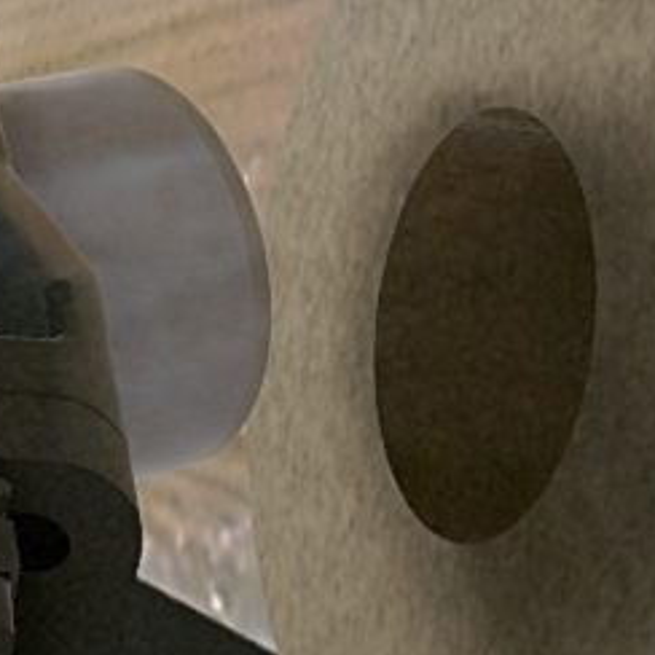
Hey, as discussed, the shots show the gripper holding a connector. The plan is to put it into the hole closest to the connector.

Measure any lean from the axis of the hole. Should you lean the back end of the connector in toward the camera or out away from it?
away
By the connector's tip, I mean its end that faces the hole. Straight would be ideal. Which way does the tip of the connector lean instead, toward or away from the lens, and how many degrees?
Away from the lens, 14°
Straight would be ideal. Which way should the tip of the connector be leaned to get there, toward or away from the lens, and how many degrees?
Toward the lens, 14°
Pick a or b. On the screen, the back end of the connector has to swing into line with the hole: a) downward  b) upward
b
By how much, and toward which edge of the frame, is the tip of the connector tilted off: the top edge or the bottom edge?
16° toward the top edge
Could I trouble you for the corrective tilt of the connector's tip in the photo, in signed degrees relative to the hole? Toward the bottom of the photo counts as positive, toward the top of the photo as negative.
+16°
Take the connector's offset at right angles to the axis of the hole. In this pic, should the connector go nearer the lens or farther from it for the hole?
Nearer
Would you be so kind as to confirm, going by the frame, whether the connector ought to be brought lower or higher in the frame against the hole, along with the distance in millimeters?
Lower, 1.7 mm
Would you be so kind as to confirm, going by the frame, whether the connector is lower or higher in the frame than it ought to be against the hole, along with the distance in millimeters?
Higher, 1.7 mm
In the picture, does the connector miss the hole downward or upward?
It misses upward in the picture.
